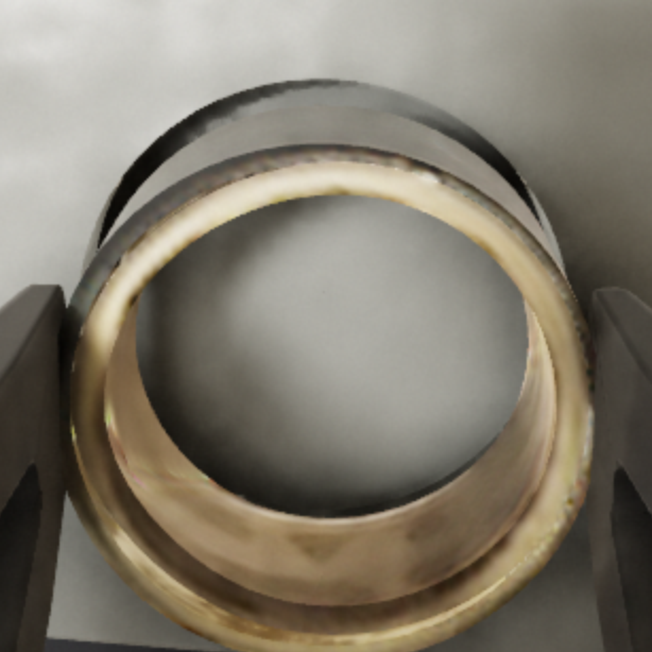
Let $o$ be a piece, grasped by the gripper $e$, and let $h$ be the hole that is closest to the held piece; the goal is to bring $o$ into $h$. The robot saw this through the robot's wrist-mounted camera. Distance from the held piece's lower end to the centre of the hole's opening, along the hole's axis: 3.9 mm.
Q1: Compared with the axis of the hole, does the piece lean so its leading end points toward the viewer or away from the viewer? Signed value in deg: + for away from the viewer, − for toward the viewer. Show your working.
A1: If it were straight, the piece would be seen about 18° from end-on
It's seen about 20° from end-on
Its rear end leans 20 - 18 = 2° away from the viewer, so its leading end points toward the viewer
Answer: -2
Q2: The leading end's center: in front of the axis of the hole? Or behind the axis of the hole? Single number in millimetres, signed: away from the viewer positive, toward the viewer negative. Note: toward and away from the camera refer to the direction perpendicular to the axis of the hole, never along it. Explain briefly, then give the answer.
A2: Leading end at [329, 340], hole at [324, 320]
Gap along the axis ≈ 3.9 mm
Pushed straight in, it lands at [328, 328]
Its miss has a component of 7.3 px away from the viewer
Scale that way ≈ 10.11 px/mm
Offset = 7.3 / 10.11 = 0.7 mm
Answer: 0.7
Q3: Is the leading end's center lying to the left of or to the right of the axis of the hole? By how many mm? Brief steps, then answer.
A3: Leading end at [329, 340], hole at [324, 320]
Gap along the axis ≈ 3.9 mm
Pushed straight in, it lands at [328, 328]
Its miss has a component of 3.8 px to the right
Scale that way ≈ 10.41 px/mm
Offset = 3.8 / 10.41 = 0.4 mm
Answer: 0.4 mm right
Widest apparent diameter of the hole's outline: 493 px
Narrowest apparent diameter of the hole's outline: 471 px
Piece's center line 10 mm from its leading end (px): [329, 381]
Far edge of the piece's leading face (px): [337, 566]
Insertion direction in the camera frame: [-0.02, -0.12, 0.99]
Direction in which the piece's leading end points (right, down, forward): [-0.01, -0.16, 0.99]
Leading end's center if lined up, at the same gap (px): [325, 333]
